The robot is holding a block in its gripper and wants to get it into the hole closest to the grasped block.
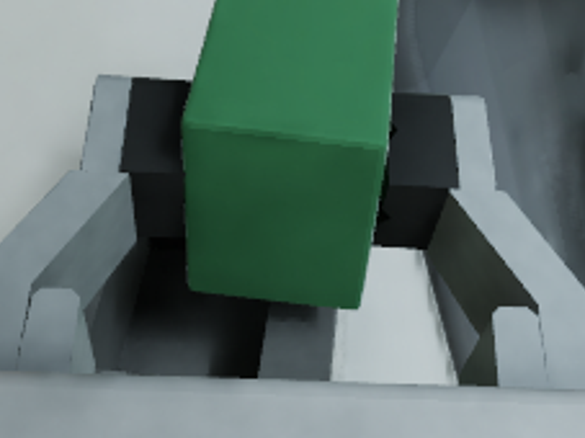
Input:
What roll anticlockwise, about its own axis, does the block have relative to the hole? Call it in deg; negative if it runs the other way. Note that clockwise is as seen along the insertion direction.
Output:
0

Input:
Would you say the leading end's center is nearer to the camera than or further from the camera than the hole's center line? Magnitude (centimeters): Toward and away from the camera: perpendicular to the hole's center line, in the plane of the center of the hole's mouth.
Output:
0.13 cm further

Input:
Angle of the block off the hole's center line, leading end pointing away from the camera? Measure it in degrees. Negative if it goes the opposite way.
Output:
0

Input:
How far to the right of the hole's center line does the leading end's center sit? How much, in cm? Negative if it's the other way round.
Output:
1.66

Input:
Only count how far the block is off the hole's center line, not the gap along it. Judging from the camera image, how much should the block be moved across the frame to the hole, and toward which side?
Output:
16.6 mm toward the left

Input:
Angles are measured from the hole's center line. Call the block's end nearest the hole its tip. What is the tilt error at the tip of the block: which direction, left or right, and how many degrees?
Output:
Left, 3°

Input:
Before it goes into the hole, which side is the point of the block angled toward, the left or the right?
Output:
It's angled toward the left.

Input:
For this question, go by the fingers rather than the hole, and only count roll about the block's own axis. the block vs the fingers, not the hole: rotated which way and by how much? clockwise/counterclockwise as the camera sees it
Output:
clockwise, 6°

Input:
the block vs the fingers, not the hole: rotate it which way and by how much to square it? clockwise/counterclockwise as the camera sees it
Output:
counterclockwise, 6°

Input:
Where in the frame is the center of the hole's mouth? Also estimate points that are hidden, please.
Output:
(192, 270)

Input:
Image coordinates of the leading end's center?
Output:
(288, 204)

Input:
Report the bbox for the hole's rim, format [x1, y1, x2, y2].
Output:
[79, 174, 288, 384]

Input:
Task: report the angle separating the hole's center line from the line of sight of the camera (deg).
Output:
36

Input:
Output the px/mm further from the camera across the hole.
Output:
4.9

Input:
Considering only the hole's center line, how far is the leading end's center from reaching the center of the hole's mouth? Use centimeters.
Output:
1.37 cm

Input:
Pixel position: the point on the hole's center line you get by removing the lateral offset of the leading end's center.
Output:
(185, 219)

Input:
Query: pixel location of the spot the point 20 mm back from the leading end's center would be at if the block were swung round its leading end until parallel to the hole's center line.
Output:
(287, 118)

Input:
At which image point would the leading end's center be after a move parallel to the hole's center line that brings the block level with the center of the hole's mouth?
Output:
(289, 255)
